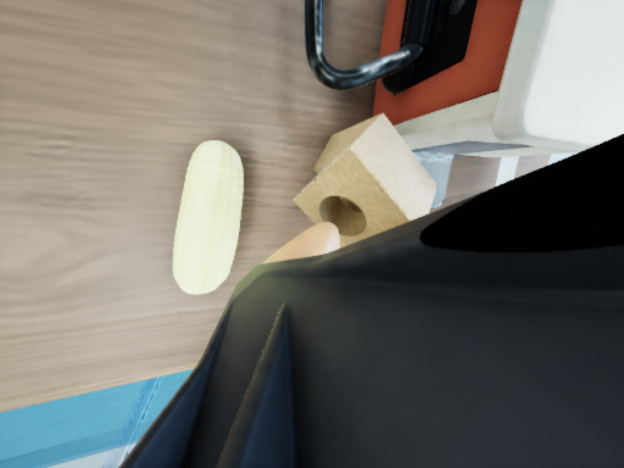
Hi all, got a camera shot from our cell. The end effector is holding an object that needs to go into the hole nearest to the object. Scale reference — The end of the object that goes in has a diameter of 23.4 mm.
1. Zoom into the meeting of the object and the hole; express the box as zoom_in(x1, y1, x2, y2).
zoom_in(280, 120, 410, 250)
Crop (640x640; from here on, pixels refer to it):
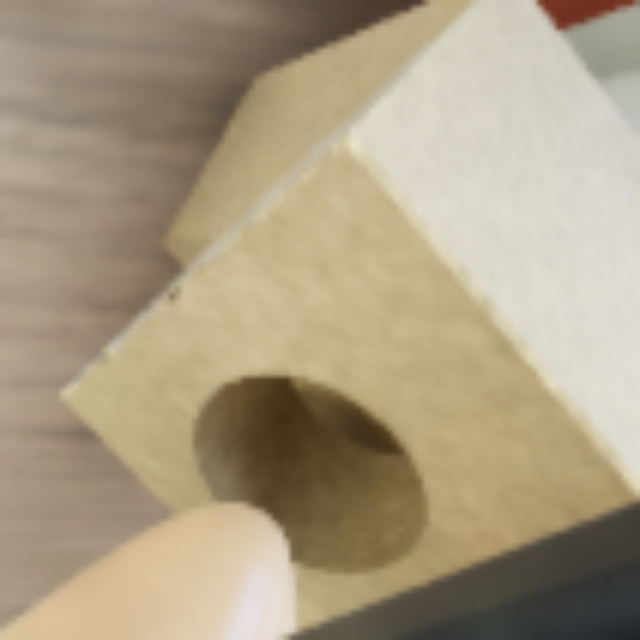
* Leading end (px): (255, 516)
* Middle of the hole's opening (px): (304, 481)
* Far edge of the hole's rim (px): (258, 543)
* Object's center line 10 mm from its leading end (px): (200, 607)
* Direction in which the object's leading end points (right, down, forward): [0.49, -0.77, 0.41]
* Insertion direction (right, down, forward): [0.51, -0.66, 0.54]
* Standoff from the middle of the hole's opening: 0.011 m
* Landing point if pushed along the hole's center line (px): (311, 440)

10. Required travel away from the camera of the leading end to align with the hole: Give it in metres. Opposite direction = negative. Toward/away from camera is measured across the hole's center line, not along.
0.005

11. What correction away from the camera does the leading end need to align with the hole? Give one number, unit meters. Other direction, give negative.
0.005

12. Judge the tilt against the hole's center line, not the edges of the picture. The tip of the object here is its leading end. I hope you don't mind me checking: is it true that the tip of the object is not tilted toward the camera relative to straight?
No

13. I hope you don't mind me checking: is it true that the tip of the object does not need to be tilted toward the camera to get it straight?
Yes
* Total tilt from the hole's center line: 10°
